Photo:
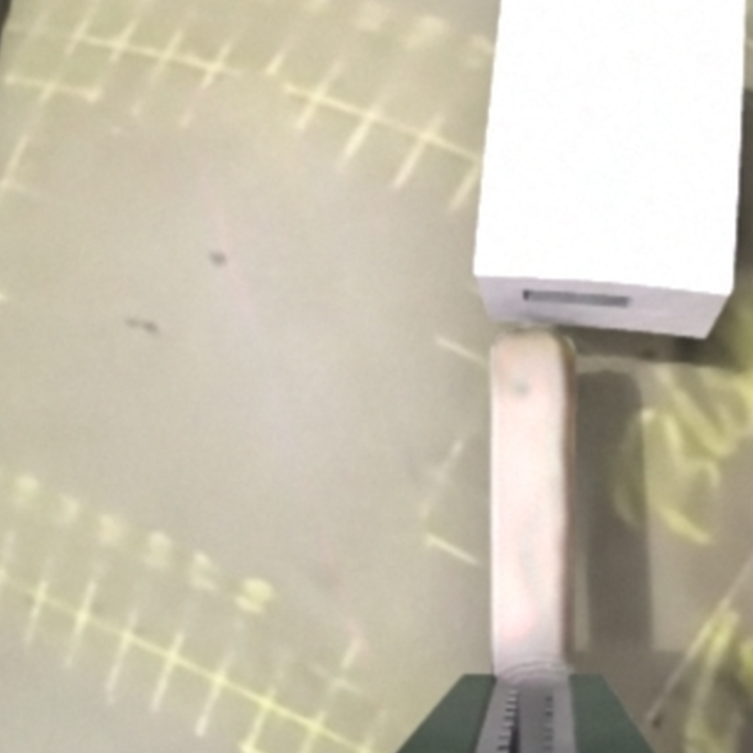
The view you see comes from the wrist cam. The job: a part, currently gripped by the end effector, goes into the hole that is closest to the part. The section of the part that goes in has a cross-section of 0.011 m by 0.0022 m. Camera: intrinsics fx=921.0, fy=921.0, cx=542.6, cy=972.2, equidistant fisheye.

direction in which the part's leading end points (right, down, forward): [0.00, -0.92, -0.40]
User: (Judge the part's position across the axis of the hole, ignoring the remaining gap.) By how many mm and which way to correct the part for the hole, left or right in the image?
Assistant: 5.2 mm right
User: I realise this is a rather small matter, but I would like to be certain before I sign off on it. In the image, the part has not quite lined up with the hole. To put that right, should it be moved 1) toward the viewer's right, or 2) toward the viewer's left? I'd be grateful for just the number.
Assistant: 1
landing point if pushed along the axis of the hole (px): (534, 313)
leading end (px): (533, 328)
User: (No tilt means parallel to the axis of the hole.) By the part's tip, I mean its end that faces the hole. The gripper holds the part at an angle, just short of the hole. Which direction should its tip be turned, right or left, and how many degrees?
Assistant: Right, 4 degrees
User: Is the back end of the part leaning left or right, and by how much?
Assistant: Right, 4°
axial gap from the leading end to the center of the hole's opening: 2.2 mm
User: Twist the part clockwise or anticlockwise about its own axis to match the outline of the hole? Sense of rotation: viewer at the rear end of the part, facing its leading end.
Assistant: anticlockwise
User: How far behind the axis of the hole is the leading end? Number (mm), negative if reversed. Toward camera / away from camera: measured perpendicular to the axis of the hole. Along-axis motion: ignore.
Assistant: 7.9
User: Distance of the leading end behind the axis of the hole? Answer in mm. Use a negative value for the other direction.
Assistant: 7.9
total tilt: 4°
